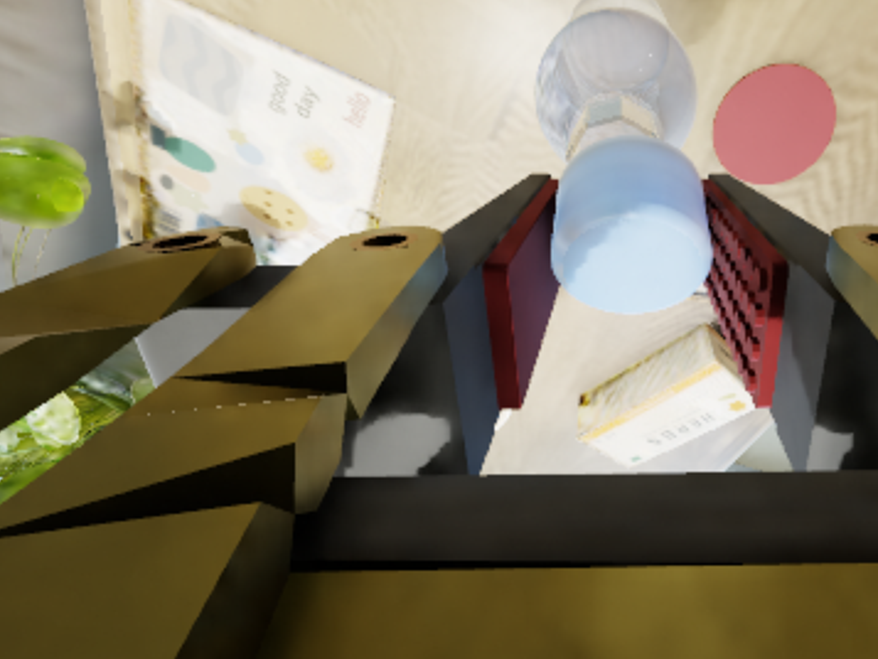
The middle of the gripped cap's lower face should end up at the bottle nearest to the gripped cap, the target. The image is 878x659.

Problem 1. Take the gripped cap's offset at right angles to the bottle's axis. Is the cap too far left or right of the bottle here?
right

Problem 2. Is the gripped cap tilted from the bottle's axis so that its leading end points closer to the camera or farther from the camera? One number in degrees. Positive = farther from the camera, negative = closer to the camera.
-13.4

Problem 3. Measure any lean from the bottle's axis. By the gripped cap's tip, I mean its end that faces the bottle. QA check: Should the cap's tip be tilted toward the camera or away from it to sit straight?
The tip should be tilted 13.4° away from the camera.

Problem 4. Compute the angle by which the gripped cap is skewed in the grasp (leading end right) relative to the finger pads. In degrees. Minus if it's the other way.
-0.1

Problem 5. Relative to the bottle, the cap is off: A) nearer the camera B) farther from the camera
A
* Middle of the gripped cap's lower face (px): [630, 194]
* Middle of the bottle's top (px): [615, 164]
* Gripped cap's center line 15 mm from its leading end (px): [631, 242]
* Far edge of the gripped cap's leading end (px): [629, 244]
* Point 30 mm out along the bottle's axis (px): [614, 218]
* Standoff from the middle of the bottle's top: 23 mm
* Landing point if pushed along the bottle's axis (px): [628, 156]
